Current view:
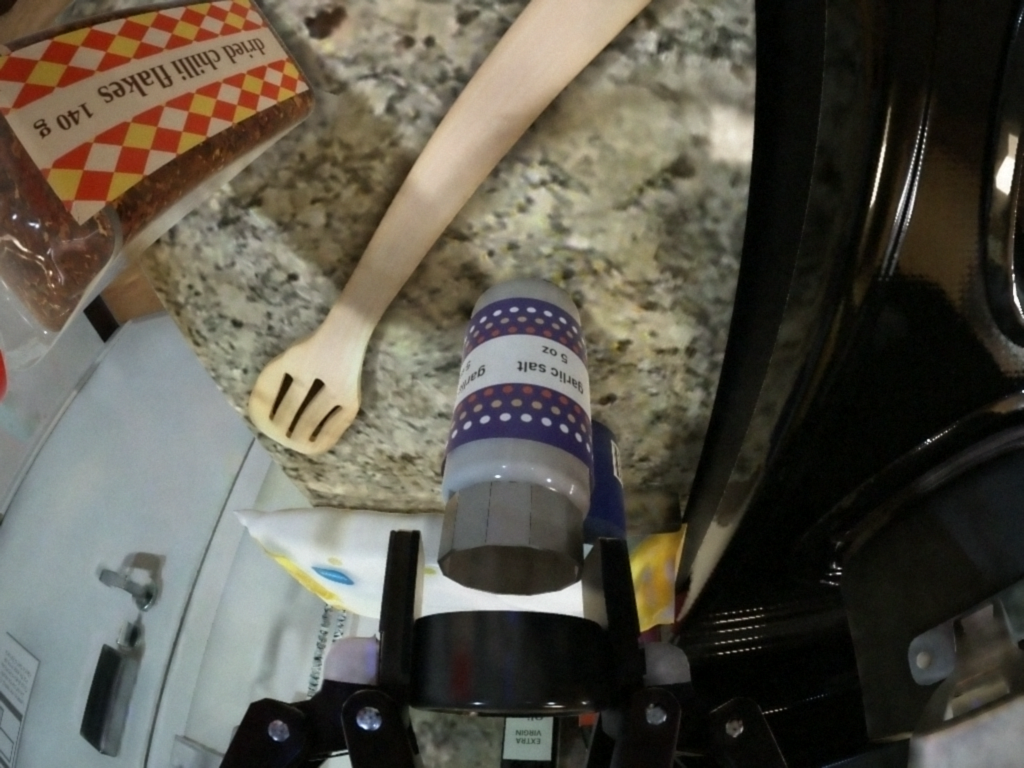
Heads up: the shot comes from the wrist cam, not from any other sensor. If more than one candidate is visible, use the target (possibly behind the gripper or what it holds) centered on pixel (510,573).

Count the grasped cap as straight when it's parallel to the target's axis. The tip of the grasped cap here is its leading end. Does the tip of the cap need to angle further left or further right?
Further right
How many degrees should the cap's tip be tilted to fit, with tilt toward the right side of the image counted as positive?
4.7°
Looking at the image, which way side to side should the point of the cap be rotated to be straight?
Right
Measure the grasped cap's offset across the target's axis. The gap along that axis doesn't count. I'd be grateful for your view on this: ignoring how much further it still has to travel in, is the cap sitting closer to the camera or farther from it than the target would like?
closer
